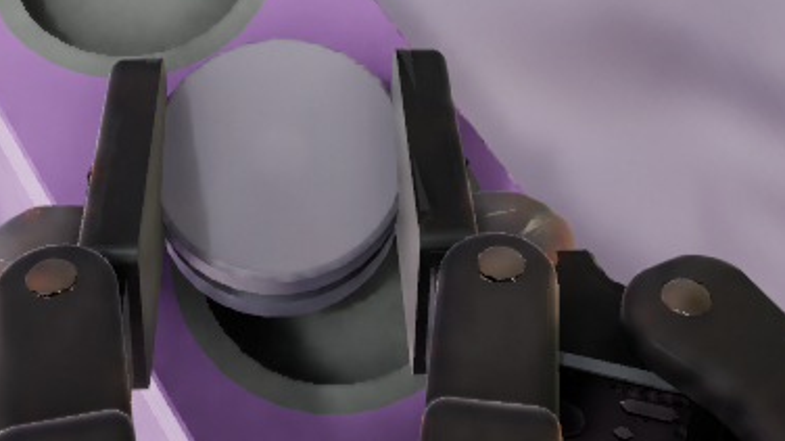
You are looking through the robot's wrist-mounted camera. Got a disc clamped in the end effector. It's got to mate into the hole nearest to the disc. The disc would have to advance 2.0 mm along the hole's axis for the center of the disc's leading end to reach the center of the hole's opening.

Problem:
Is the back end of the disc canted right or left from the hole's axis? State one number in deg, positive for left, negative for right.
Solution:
1
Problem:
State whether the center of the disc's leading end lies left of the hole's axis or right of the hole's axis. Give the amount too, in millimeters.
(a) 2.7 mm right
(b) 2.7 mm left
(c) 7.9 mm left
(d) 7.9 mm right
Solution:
c
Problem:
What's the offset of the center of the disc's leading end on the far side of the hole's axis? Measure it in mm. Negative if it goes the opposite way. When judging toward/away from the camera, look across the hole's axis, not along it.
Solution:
5.6
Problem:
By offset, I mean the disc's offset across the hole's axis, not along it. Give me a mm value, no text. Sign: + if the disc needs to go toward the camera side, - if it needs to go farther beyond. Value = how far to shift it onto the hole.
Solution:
5.6
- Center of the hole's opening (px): (335, 245)
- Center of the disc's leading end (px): (280, 199)
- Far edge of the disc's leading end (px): (288, 90)
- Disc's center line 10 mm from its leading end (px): (280, 169)
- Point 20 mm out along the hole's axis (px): (341, 188)
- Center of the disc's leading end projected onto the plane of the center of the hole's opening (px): (280, 204)
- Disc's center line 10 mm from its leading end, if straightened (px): (281, 169)
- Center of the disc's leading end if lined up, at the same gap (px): (335, 240)
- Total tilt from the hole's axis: 1°
